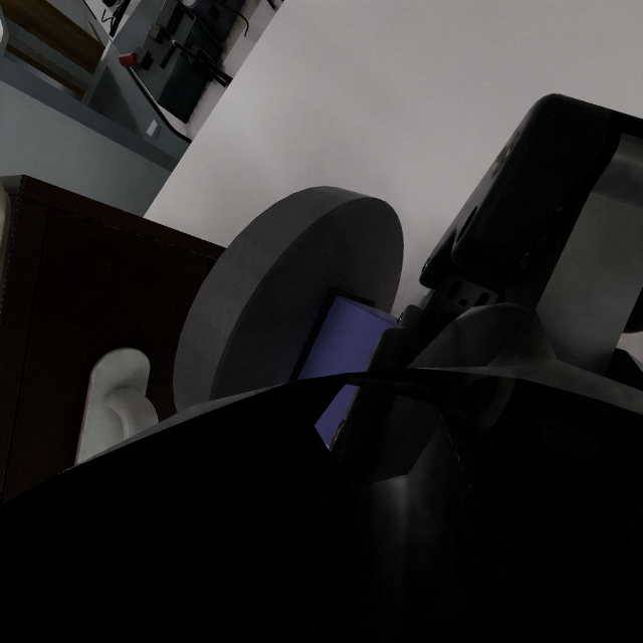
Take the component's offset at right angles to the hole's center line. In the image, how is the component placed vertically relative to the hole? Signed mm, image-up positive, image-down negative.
-1.3 mm

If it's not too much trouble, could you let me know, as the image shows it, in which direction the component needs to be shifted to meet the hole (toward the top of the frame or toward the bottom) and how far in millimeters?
Toward the top of the frame, 1.3 mm

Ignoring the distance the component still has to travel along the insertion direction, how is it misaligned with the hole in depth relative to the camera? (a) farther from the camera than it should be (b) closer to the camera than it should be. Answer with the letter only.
a

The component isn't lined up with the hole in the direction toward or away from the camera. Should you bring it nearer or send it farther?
Nearer

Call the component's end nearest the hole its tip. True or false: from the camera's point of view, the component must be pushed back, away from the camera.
False
